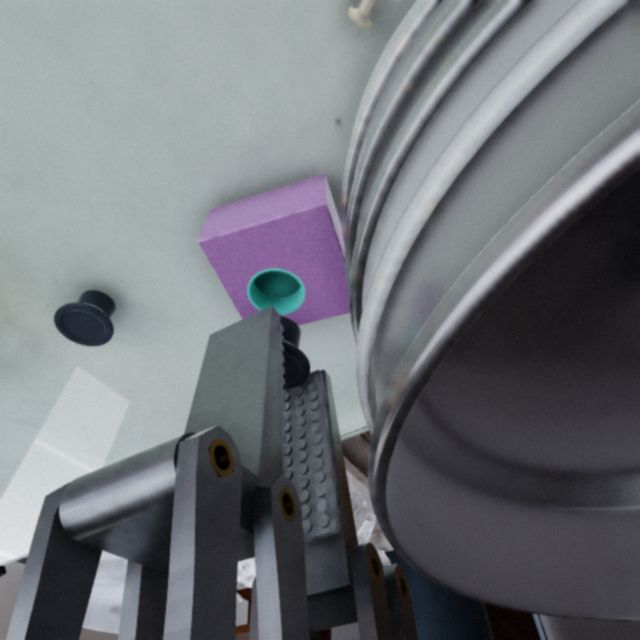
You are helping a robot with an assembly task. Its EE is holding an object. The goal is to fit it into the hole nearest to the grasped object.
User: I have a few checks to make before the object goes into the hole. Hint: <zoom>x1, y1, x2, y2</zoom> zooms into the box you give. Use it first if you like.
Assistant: <zoom>210, 240, 350, 380</zoom>
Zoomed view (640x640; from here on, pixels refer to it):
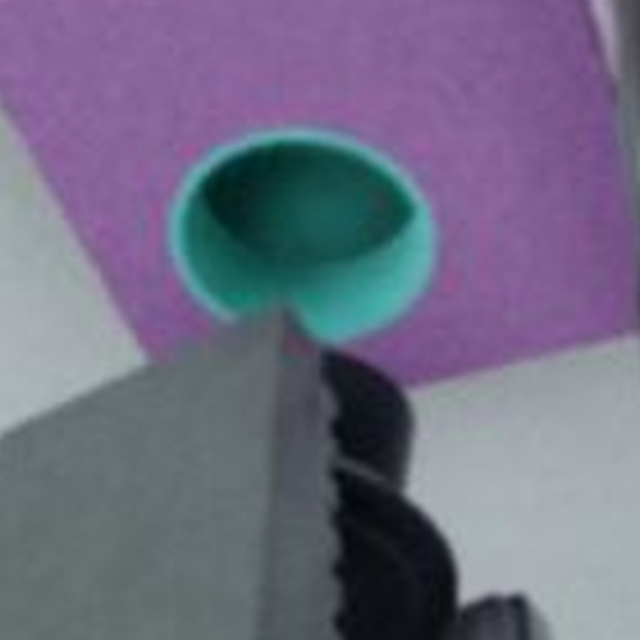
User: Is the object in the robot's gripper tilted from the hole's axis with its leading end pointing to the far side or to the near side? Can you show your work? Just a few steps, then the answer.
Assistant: If it were straight, the object would be seen about 42° from end-on
It's seen about 48° from end-on
Its rear end leans 48 - 42 = 6° to the far side, so its leading end points to the near side
So: Near side
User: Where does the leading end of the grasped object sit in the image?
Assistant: [311, 417]
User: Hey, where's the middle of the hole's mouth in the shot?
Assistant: [302, 241]
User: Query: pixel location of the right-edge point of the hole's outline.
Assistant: [422, 255]
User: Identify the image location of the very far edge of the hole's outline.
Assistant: [293, 333]
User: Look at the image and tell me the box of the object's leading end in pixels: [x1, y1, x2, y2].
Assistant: [206, 343, 416, 485]
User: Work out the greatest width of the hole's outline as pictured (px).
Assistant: 242 px
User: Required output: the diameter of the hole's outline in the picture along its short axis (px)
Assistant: 192 px
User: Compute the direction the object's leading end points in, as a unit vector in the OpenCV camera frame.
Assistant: [0.05, -0.72, 0.69]
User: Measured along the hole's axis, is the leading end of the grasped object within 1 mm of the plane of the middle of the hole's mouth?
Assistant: No
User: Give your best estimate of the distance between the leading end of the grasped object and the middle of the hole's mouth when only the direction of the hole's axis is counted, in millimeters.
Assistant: 22.2 mm
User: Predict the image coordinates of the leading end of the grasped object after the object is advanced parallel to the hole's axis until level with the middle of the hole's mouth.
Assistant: [328, 244]
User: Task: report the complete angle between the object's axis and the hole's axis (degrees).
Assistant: 7°
